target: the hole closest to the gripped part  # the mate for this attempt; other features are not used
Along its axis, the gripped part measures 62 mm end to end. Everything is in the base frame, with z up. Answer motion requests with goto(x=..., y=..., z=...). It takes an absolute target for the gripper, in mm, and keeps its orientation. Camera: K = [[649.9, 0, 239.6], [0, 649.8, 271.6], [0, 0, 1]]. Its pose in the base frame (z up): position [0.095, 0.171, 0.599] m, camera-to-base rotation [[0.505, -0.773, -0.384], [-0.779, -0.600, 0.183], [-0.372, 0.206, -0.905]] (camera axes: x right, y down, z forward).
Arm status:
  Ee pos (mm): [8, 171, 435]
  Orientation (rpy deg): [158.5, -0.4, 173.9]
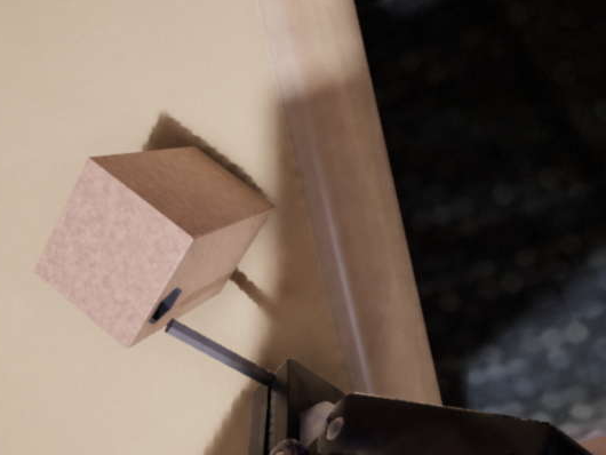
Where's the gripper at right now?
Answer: [8, 171, 435]

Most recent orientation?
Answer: [158.5, -0.4, 173.9]

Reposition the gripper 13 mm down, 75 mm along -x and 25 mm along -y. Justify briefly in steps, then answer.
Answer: Now at [8, 171, 435]
Move by [-75, -25, -13]
x: 8 - 75 = -67
y: 171 - 25 = 146
z: 435 - 13 = 422
Final answer: goto(x=-67, y=146, z=422)

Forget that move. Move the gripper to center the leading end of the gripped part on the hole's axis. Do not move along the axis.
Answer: goto(x=12, y=171, z=435)
